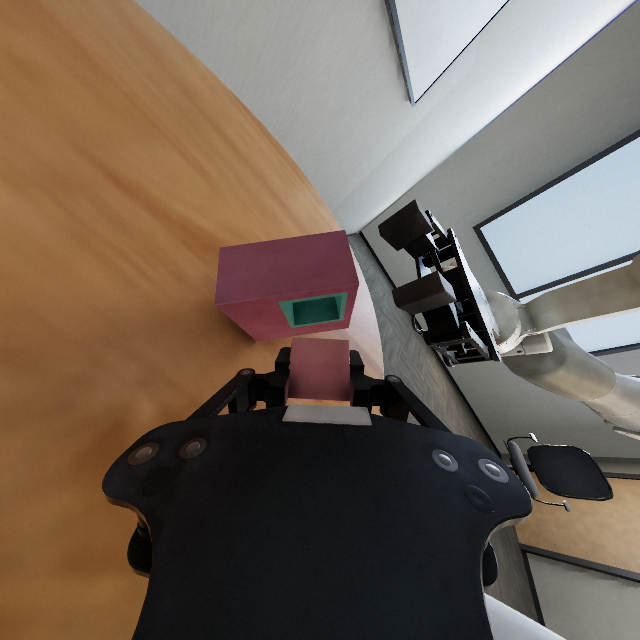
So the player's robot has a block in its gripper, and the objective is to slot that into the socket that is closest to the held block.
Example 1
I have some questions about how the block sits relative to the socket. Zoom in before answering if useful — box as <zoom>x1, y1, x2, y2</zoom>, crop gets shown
<zoom>240, 250, 430, 440</zoom>
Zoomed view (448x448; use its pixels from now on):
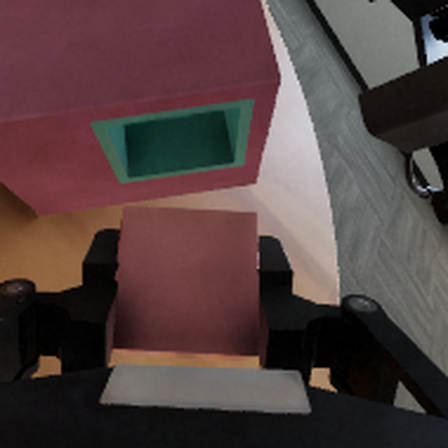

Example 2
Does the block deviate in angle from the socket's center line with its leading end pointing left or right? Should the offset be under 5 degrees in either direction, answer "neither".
right

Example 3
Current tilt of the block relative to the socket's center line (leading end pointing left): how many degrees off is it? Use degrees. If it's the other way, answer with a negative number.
-10

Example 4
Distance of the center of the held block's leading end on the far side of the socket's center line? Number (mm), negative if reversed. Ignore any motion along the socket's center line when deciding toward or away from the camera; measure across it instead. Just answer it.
+1.8

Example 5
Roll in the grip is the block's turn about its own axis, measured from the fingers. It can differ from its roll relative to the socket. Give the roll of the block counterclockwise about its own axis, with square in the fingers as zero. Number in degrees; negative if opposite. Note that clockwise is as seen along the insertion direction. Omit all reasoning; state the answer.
0

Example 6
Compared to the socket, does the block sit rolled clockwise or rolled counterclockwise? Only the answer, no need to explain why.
clockwise

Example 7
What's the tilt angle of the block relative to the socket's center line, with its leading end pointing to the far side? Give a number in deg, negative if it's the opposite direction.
+1

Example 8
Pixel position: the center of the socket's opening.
(177, 147)

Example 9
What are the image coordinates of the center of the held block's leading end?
(188, 227)

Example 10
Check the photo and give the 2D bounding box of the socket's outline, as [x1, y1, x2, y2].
[105, 107, 240, 178]

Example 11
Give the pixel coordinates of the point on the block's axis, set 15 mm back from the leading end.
(186, 288)

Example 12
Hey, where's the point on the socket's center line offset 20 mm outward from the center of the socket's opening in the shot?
(188, 217)

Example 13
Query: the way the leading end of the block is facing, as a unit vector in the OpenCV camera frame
[0.04, -0.91, 0.42]

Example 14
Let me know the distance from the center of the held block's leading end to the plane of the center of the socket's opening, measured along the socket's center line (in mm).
22.0

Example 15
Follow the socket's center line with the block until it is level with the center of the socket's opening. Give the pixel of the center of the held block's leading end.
(177, 150)
